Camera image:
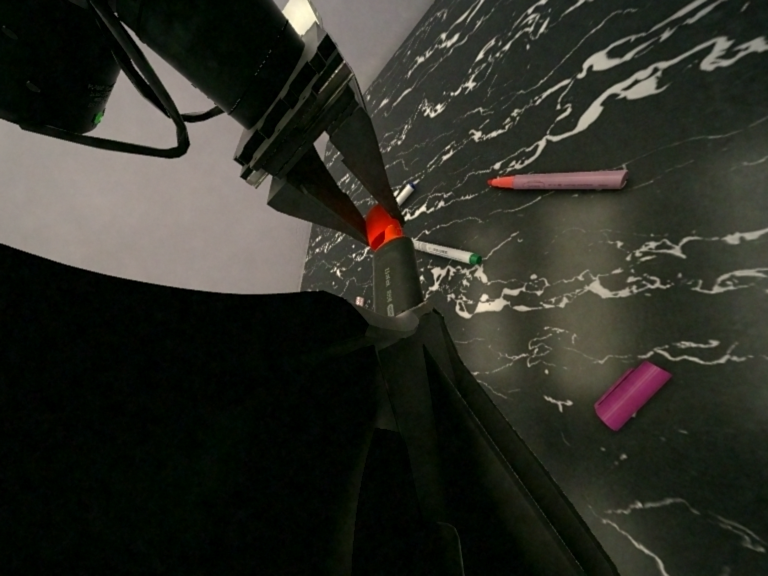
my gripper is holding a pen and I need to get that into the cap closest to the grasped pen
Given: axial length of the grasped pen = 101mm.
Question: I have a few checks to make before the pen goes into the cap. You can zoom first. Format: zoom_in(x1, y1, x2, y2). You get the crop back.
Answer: zoom_in(330, 170, 430, 270)
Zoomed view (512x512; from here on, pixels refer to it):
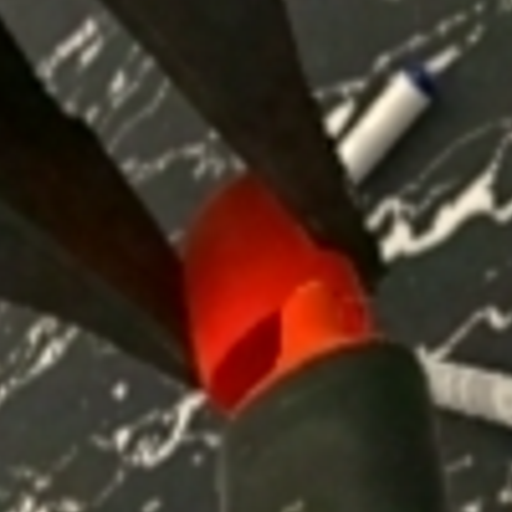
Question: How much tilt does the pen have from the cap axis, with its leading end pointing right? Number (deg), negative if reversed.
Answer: +6
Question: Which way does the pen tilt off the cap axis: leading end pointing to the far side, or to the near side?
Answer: Far side
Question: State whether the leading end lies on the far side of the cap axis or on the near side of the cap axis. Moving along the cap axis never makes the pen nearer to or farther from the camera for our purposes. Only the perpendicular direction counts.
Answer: Near side
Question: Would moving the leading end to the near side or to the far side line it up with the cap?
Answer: Far side
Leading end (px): (308, 285)
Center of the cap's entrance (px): (286, 358)
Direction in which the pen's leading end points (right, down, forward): [-0.04, -0.75, 0.66]
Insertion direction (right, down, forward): [-0.18, -0.81, 0.56]
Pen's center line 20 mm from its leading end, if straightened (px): (340, 391)
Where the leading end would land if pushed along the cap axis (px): (307, 279)
